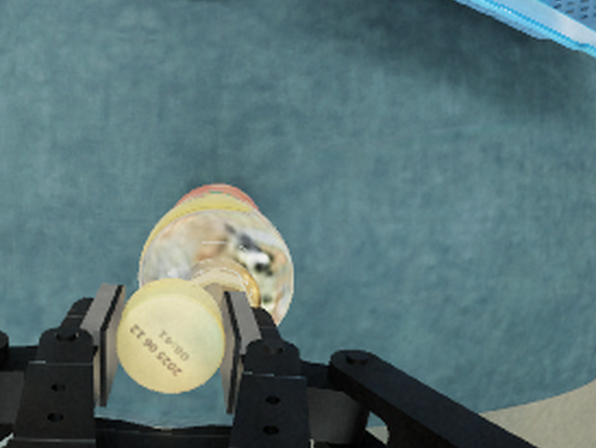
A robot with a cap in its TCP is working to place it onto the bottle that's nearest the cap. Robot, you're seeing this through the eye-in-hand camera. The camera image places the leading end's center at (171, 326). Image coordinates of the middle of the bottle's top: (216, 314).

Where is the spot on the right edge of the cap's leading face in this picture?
(222, 332)

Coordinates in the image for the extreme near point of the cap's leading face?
(178, 278)

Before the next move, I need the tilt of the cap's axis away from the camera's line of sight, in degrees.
19.0°

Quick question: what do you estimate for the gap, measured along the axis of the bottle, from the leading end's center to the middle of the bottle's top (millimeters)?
15.9 mm

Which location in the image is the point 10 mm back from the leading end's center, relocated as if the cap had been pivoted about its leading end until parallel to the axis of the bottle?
(168, 338)

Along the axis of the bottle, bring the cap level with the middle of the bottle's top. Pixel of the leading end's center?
(175, 311)

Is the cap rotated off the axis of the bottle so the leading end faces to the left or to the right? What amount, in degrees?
left, 3.7°

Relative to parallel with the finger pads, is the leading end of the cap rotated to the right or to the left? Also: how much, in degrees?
right, 0.1°
